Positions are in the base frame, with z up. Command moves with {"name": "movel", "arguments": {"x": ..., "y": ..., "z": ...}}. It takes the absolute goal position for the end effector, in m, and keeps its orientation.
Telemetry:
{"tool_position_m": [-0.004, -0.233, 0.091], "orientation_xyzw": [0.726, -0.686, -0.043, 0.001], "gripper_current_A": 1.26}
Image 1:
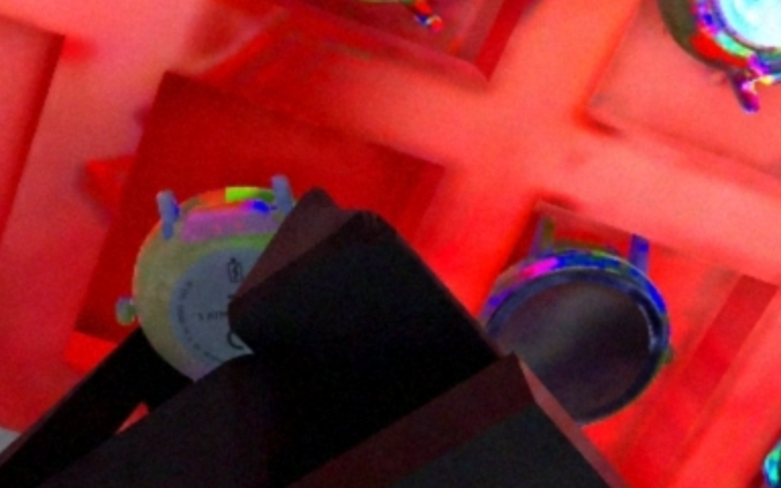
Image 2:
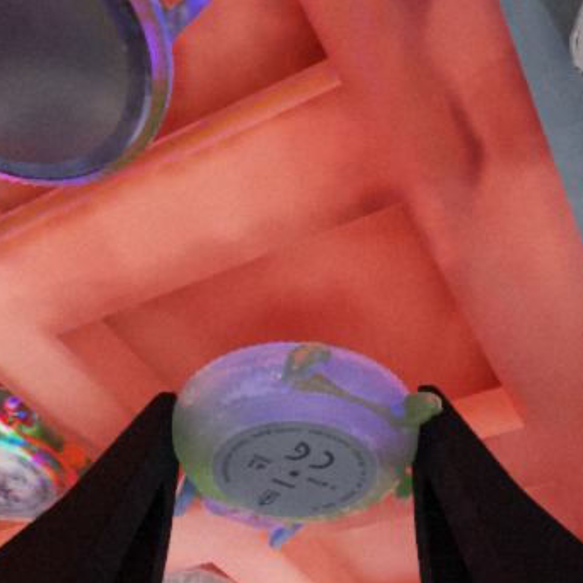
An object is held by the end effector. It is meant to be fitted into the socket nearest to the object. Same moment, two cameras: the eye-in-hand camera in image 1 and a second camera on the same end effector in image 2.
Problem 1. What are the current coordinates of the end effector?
[-0.004, -0.233, 0.091]
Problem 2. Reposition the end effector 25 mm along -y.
{"name": "movel", "arguments": {"x": -0.004, "y": -0.258, "z": 0.091}}
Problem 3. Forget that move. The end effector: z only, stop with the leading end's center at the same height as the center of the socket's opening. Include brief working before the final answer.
Now at [-0.004, -0.233, 0.091]
Move by [0.000, 0.000, -0.008]
x: -0.004 + 0.000 = -0.004
y: -0.233 + 0.000 = -0.233
z: 0.091 - 0.008 = 0.083
=> {"name": "movel", "arguments": {"x": -0.004, "y": -0.233, "z": 0.083}}
